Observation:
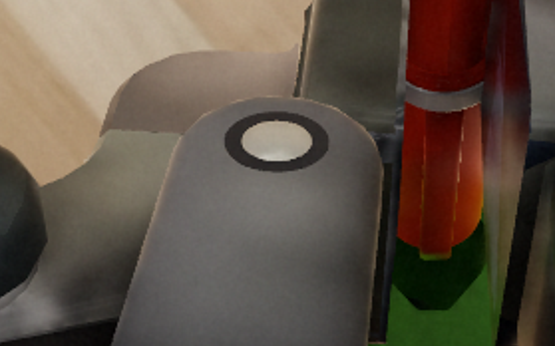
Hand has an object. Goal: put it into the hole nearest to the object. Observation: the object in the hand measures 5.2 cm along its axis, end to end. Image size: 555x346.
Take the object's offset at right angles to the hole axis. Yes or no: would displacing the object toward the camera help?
Yes

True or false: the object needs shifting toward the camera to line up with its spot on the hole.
True

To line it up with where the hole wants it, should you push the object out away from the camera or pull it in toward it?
Pull in

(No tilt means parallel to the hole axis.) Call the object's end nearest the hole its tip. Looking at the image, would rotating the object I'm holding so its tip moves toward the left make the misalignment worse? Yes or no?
No

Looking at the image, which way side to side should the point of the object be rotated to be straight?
Left

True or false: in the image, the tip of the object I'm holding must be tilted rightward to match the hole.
False
